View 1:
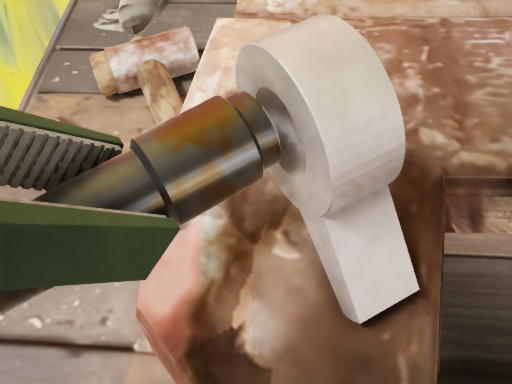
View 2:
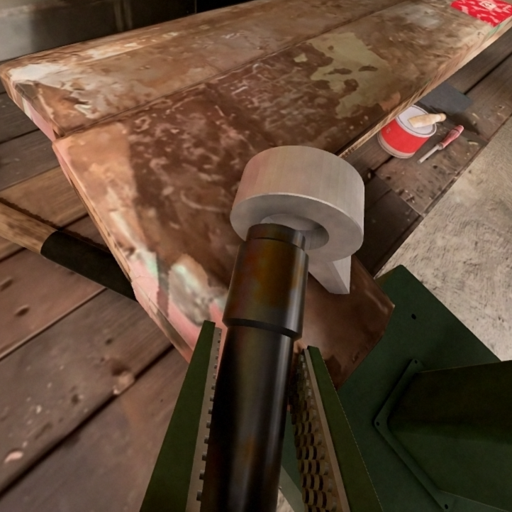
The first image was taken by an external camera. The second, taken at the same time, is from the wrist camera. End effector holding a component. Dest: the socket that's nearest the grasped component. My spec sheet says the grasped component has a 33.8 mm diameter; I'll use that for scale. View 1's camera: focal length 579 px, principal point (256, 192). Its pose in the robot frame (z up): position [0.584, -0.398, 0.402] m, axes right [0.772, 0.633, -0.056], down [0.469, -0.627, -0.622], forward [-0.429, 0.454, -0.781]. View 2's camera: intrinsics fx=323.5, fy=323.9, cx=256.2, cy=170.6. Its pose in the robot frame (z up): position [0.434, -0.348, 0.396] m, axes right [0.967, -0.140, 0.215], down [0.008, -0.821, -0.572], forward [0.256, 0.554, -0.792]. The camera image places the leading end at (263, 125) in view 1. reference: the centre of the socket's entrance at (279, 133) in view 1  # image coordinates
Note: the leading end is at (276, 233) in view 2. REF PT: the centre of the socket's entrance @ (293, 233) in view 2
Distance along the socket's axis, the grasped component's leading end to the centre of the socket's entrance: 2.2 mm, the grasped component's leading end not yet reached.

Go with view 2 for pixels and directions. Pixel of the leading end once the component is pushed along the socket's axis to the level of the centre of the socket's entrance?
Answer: (277, 229)
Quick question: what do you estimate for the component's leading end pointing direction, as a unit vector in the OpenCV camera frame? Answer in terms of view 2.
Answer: [0.18, -0.80, 0.57]
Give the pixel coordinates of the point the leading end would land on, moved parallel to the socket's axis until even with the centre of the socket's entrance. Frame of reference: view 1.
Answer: (268, 122)
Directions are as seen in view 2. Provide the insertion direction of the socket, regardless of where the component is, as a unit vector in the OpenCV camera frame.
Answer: [0.22, -0.76, 0.61]
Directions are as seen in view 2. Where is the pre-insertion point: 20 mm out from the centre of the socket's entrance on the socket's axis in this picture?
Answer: (287, 271)
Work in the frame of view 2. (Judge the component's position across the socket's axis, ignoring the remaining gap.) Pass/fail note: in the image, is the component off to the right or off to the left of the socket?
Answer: Off to the left
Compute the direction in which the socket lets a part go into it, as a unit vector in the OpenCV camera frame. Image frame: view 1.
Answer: [0.87, -0.41, 0.27]
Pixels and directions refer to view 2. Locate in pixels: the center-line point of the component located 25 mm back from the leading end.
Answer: (268, 284)
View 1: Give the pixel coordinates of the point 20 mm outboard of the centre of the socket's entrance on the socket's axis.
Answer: (229, 156)
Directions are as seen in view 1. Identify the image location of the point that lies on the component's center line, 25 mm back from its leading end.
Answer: (203, 157)
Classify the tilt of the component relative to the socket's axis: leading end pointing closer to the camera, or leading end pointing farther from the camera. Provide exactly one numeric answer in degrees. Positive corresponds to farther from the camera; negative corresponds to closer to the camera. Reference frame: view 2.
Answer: -3
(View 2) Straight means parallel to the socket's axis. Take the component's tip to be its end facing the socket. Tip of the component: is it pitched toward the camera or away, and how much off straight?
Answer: Toward, 3°
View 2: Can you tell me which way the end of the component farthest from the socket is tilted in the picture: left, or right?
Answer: Right
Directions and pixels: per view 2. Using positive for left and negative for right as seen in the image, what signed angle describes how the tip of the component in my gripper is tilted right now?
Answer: 2°
